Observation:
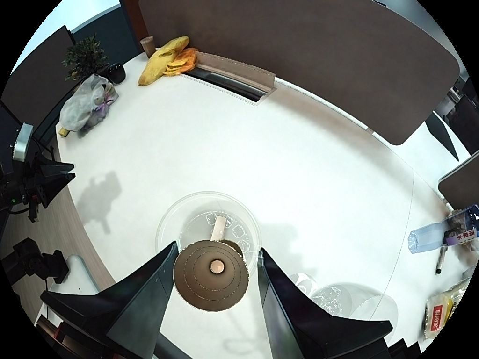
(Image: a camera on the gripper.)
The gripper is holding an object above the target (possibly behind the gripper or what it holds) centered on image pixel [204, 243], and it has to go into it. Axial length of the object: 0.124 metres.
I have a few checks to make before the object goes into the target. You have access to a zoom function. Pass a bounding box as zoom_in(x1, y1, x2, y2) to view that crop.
zoom_in(120, 99, 380, 359)
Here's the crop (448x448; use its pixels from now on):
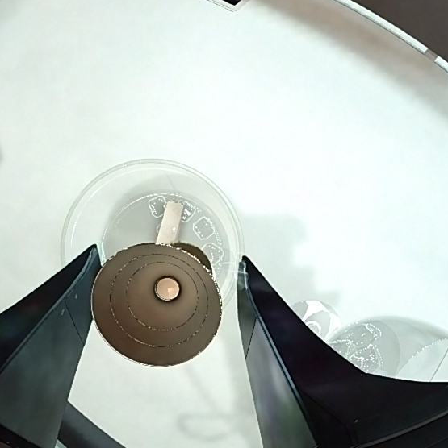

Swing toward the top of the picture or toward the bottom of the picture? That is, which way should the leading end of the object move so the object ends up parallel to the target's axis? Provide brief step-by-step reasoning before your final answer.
Leading end at (176, 275)
50 mm back along its center line: (171, 282)
If it were straight, that would be at (165, 276)
The difference has a component of 6.5 px toward the bottom of the picture
At about 1.71 px/mm, that's 6.5 / 1.71 = 3.8 mm
Its back end leans asin(3.8 / 50) = 4° that way, so its leading end points toward the top of the picture
Final answer: down

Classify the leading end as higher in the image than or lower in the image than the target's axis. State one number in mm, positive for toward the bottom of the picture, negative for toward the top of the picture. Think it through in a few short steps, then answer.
Leading end at (176, 275), target at (146, 248)
Gap along the axis ≈ 10.8 mm
Pushed straight in, it lands at (178, 275)
Its miss has a component of 25.8 px toward the bottom of the picture
Scale that way ≈ 1.26 px/mm
Offset = 25.8 / 1.26 = 20.5 mm
Final answer: 20.5

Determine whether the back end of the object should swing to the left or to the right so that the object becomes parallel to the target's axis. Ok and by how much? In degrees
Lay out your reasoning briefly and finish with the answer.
Leading end at (176, 275)
50 mm back along its center line: (171, 282)
If it were straight, that would be at (165, 276)
The difference has a component of 5.8 px to the right
At about 1.75 px/mm, that's 5.8 / 1.75 = 3.3 mm
Its back end leans asin(3.3 / 50) = 4° that way, so its leading end points to the left
Final answer: 4 deg left

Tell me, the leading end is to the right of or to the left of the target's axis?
right

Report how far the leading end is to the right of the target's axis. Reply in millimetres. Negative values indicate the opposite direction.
25.9
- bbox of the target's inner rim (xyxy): [63, 163, 238, 337]
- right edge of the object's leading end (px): (212, 275)
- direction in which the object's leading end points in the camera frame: [-0.04, 0.36, 0.93]
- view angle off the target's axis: 14 deg
